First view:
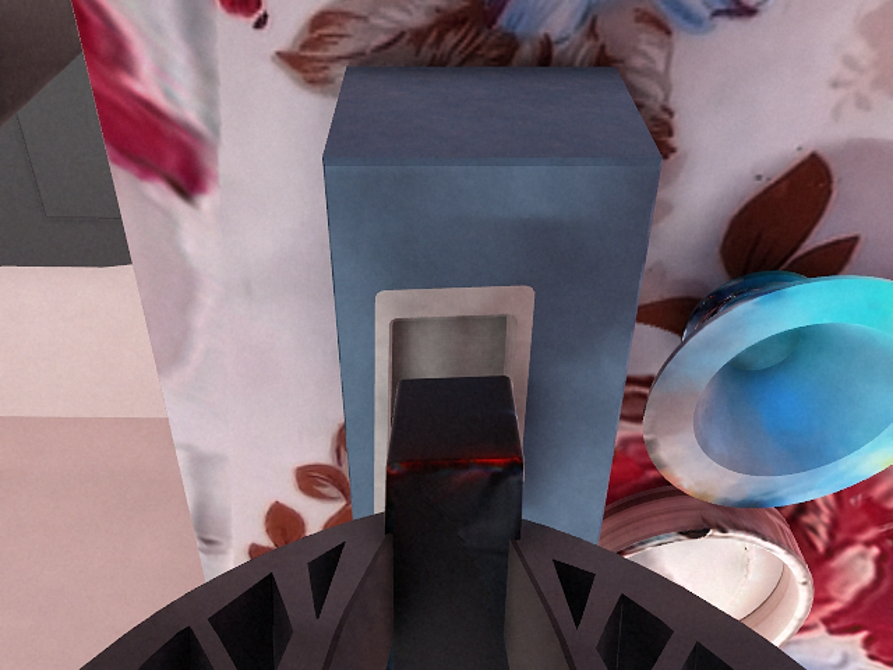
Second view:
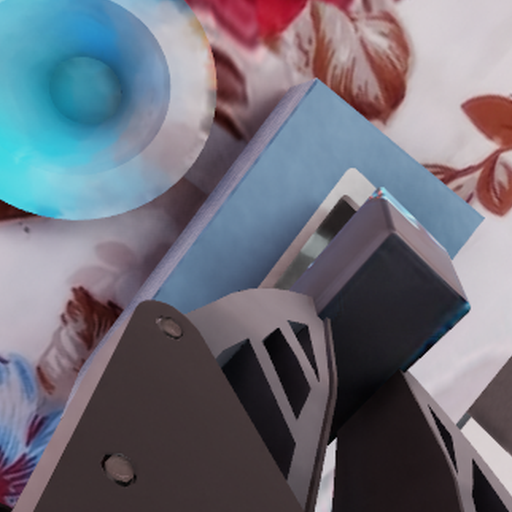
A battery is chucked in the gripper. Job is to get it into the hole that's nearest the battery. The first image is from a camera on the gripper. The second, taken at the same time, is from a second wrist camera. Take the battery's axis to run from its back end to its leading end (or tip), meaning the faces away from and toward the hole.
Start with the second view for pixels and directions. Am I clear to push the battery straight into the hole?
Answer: No. Tilt the battery's back end 8.7 deg right and 12.1 deg toward the top of the picture, pivoting on its leading end. Shift the battery 4 mm left and 5 mm toward the bottom of the picture. Then guide it straight in.
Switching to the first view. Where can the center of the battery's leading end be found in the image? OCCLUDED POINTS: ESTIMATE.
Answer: (447, 499)
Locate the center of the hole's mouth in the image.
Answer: (445, 430)
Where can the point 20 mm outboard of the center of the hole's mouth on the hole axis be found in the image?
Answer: (446, 525)
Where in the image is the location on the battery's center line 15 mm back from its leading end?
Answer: (447, 556)
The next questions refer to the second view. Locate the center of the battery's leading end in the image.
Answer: (341, 298)
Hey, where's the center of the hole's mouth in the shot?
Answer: (315, 314)
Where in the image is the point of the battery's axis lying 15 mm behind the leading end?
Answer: (345, 333)
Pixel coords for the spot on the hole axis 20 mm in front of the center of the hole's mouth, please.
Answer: (333, 338)
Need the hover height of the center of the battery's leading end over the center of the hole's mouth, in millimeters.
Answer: 9
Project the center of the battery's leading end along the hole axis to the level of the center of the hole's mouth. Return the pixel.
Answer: (332, 289)
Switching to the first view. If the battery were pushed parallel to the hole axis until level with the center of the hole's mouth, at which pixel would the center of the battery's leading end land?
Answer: (447, 458)
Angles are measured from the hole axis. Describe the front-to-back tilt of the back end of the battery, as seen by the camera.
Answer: Leaning toward the camera
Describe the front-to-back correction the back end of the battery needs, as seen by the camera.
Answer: Leaning away from the camera
